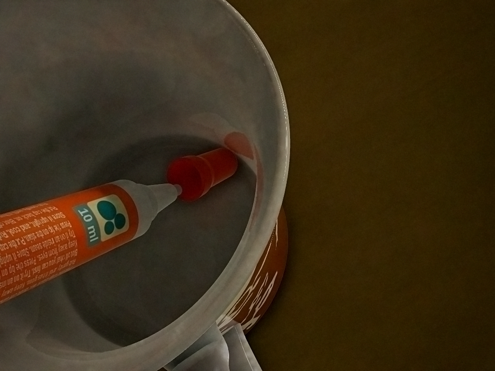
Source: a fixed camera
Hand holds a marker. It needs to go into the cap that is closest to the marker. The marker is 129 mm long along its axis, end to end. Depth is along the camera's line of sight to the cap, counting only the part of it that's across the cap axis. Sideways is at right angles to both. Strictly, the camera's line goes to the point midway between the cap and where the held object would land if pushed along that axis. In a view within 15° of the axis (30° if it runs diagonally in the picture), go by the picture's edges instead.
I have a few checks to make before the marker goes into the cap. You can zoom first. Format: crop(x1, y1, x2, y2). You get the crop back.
crop(110, 120, 240, 250)
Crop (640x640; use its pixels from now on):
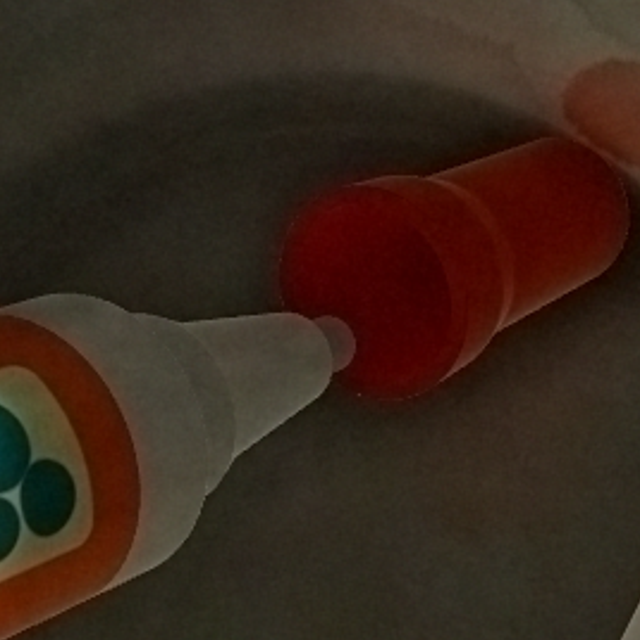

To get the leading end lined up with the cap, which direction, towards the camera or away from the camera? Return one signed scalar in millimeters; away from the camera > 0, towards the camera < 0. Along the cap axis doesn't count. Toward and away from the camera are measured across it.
-0.8

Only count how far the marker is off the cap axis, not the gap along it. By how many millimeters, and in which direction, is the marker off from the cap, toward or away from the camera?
0.8 mm away from the camera

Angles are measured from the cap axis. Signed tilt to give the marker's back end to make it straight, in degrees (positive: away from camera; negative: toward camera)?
+2°

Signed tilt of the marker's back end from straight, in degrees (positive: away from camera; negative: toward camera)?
-2°

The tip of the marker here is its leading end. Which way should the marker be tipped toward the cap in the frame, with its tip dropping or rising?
rising

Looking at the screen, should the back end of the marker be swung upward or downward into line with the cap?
downward

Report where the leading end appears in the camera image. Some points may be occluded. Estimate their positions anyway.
(338, 340)

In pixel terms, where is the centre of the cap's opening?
(371, 294)

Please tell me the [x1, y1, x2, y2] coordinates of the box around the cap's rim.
[294, 204, 450, 382]

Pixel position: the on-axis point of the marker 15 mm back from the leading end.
(197, 394)

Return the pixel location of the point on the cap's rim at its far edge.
(305, 325)

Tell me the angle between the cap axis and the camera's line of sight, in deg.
38

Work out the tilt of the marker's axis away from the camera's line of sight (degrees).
37

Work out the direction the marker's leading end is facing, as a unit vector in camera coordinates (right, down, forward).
[0.42, -0.21, 0.88]

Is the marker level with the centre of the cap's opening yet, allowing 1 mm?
no

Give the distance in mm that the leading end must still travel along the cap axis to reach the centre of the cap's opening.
4.4 mm

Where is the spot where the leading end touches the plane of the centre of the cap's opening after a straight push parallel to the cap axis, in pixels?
(375, 322)

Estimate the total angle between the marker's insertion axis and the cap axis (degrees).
4
